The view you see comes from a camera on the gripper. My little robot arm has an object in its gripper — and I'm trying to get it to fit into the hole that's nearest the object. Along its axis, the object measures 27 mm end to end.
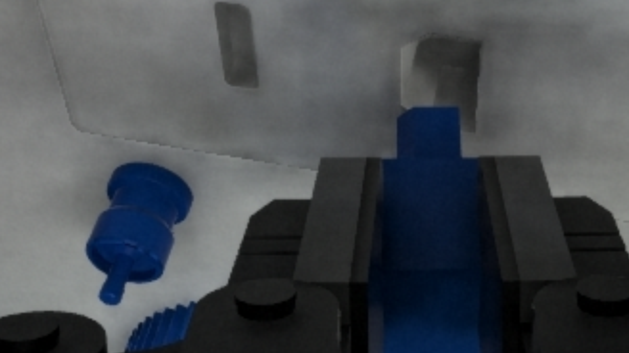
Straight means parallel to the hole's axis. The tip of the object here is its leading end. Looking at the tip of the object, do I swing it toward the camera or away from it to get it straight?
Toward
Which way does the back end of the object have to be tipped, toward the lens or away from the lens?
Away from the lens
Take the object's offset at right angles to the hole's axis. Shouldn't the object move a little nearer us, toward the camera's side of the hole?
Yes
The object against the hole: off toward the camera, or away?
away
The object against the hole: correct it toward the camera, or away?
toward the camera
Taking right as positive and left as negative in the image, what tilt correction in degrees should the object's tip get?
11°
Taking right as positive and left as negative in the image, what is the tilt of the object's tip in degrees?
-11°
